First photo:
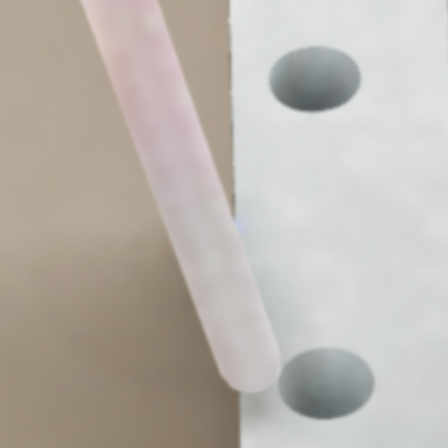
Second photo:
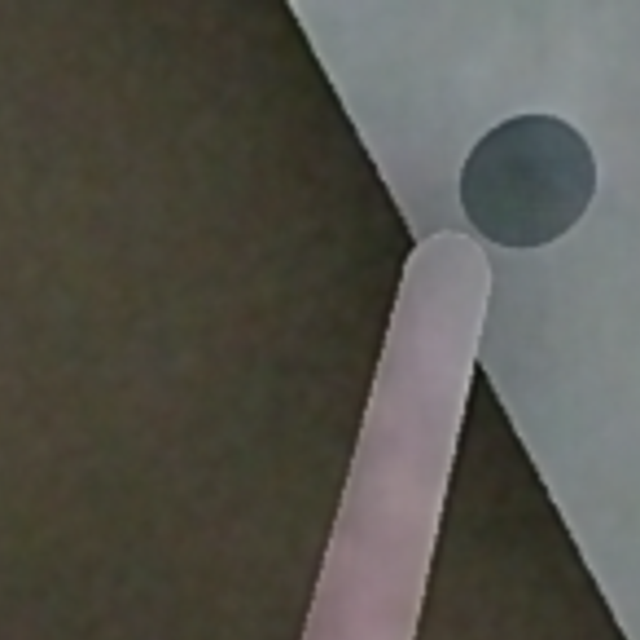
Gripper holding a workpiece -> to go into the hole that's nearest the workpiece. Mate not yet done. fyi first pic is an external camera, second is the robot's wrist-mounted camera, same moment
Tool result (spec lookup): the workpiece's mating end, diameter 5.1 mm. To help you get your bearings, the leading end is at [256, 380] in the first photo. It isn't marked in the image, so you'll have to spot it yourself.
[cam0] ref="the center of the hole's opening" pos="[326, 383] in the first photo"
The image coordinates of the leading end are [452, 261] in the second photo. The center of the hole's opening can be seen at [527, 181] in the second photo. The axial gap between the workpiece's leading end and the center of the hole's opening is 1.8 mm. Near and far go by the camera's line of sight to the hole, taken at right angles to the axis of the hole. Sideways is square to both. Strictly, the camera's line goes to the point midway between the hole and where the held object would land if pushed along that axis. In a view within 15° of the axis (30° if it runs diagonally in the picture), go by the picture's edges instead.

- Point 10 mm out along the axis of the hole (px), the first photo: [324, 296]
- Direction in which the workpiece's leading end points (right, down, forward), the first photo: [0.33, 0.66, 0.68]
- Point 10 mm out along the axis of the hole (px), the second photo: [555, 263]
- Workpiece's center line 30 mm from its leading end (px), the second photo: [384, 535]
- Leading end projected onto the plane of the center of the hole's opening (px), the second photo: [447, 247]
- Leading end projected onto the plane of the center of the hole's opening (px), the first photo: [256, 395]
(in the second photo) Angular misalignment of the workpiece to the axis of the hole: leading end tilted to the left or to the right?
Right
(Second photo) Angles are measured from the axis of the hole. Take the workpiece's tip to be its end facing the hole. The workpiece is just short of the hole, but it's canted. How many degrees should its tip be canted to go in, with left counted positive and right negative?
+13.9°
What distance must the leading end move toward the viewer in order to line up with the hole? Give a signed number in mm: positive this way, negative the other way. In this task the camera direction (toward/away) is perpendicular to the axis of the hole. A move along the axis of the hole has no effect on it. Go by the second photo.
+1.8
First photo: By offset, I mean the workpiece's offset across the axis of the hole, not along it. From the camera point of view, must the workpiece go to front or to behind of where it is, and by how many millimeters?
To behind, 1.0 mm
